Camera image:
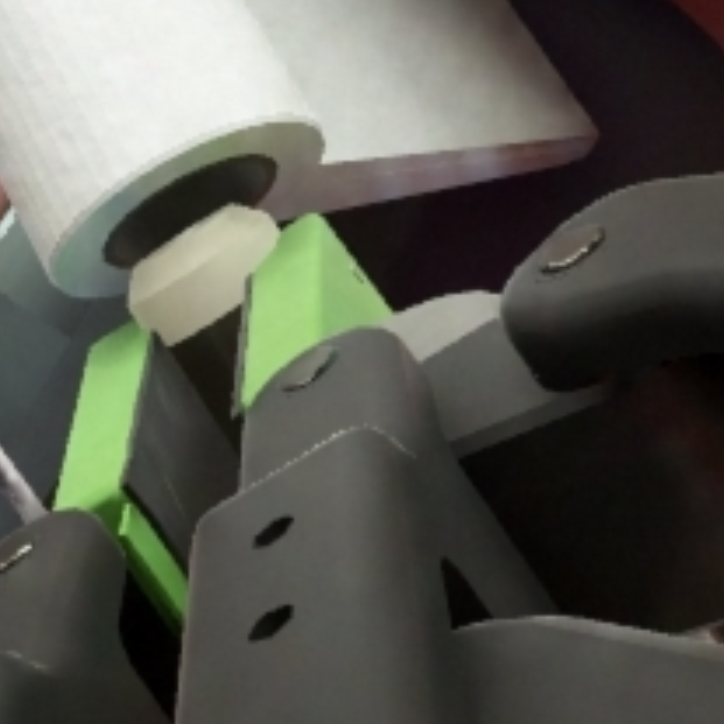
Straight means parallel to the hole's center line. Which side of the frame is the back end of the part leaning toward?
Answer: Right
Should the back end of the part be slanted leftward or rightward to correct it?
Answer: It should be slanted leftward.
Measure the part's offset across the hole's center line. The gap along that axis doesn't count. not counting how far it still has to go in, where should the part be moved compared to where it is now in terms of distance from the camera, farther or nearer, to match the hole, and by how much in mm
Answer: farther, 2.4 mm
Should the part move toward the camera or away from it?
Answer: away
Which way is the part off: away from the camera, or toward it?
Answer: toward
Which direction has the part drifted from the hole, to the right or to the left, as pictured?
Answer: It has drifted to the left.
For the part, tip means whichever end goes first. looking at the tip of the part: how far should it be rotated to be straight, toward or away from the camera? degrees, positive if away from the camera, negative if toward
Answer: +23°
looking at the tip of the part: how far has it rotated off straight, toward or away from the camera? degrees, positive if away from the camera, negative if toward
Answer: -23°
